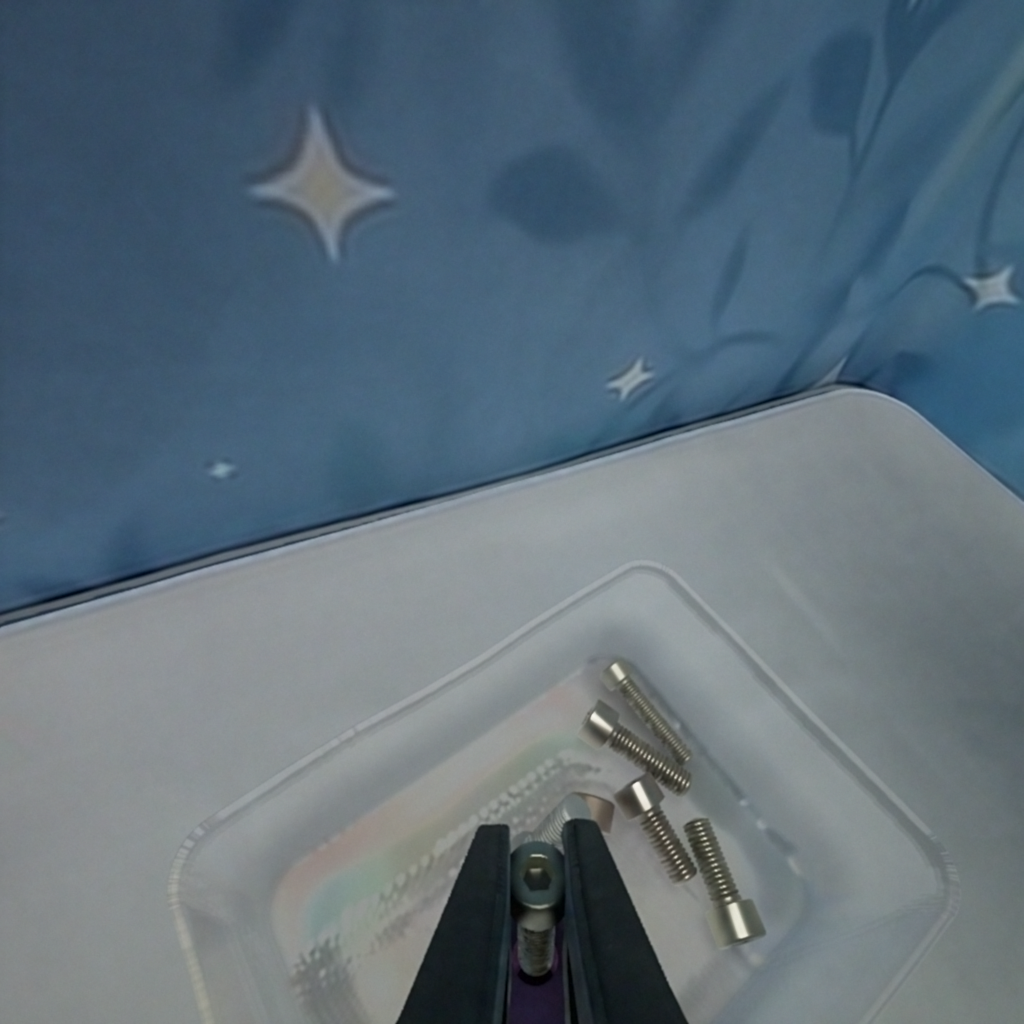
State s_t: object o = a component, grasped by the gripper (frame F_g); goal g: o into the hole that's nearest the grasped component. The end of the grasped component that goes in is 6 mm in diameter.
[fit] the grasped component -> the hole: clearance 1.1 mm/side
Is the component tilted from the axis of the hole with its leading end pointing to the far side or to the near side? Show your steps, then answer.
If it were straight, the component would be seen about 16° from end-on
It's seen about 21° from end-on
Its tail end leans 21 - 16 = 5° to the far side, so its leading end points to the near side
Final answer: near side
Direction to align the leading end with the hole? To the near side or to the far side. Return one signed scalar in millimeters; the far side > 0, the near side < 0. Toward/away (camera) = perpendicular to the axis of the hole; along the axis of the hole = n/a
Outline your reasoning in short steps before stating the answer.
Leading end at (535, 956), hole at (534, 957)
Gap along the axis ≈ 7.1 mm
Pushed straight in, it lands at (535, 971)
Its miss has a component of 13.3 px to the near side
Scale that way ≈ 6.8 px/mm
Offset = 13.3 / 6.8 = 2.0 mm
Final answer: 2.0
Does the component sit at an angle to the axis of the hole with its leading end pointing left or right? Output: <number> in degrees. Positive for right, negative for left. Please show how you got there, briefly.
Leading end at (535, 956)
20 mm back along its center line: (536, 897)
If it were straight, that would be at (534, 909)
The difference has a component of 2.4 px right
At about 6.61 px/mm, that's 2.4 / 6.61 = 0.4 mm
Its tail end leans asin(0.4 / 20) = 1° that way, so its leading end points left
Final answer: -1
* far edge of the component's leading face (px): (535, 936)
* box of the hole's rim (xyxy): [512, 931, 557, 986]
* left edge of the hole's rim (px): (511, 957)
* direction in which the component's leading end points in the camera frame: [0.01, 0.85, 0.52]
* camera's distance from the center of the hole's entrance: 13.2 cm
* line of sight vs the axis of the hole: 16 degrees
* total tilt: 5 degrees
